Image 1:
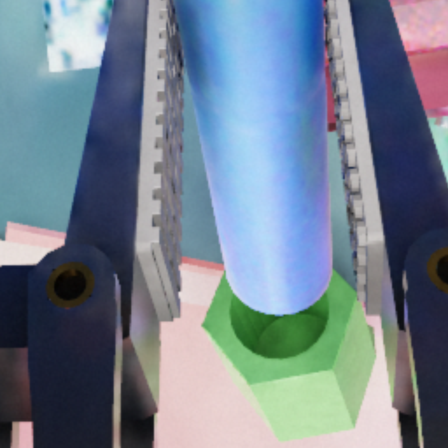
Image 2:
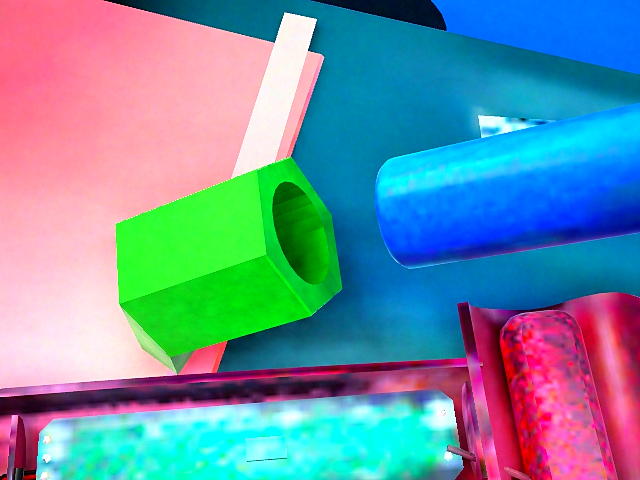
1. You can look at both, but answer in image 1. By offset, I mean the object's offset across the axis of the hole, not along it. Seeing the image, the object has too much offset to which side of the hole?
The right
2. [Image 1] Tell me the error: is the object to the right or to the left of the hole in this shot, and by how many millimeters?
To the right, 3.7 millimeters
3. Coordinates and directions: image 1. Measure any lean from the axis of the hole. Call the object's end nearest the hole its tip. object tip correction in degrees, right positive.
7
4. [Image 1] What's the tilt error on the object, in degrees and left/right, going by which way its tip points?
7° left
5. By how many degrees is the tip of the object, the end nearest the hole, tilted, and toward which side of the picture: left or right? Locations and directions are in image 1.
7° to the left
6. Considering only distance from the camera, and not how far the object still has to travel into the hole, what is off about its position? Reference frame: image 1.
It is too close to the camera
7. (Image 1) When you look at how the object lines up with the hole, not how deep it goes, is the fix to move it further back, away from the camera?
Yes
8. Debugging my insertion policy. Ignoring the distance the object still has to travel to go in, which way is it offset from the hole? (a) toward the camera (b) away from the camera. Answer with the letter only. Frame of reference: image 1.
a
